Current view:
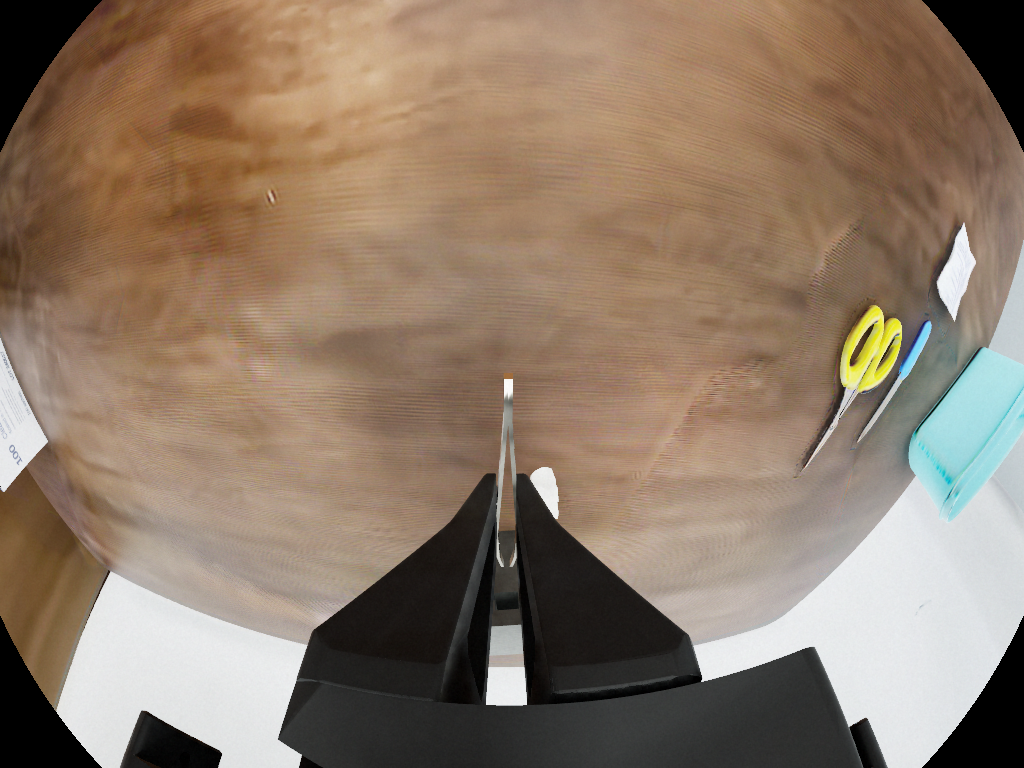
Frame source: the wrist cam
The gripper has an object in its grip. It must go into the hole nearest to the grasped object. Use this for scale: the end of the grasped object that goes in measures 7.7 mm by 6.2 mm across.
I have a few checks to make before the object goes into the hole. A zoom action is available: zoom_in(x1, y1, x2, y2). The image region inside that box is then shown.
zoom_in(470, 500, 600, 630)
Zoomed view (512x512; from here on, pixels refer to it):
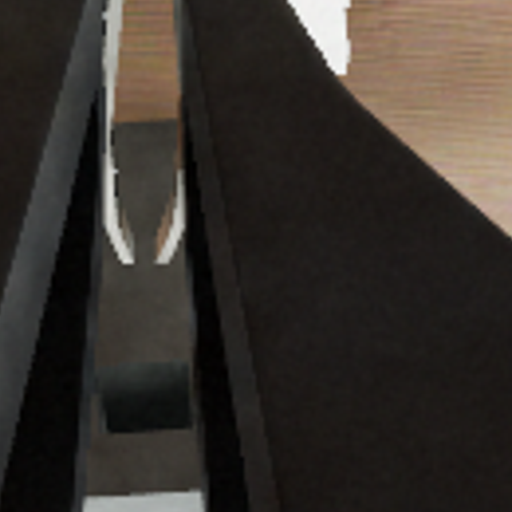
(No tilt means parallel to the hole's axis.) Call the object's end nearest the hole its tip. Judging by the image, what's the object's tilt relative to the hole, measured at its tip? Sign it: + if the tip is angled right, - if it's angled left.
-3.0°
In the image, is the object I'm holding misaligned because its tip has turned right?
No
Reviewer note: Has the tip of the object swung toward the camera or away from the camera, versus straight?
The tip has swung 1.5° away from the camera.
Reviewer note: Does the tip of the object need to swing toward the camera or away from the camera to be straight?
The tip needs to swing 1.5° toward the camera.
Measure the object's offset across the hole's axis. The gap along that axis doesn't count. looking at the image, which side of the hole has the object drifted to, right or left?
right
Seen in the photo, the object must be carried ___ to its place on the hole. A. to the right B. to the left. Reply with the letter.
B
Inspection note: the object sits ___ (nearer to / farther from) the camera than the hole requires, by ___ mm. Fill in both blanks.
Nearer to, 1.8 mm
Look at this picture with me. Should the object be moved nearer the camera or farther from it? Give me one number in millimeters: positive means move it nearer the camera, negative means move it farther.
-1.8 mm
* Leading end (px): [144, 251]
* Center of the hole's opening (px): [143, 396]
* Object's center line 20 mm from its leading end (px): [145, 137]
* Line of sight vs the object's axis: 29.1°
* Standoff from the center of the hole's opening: 36.9 mm
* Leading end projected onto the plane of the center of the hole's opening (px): [162, 408]
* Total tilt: 3.3°
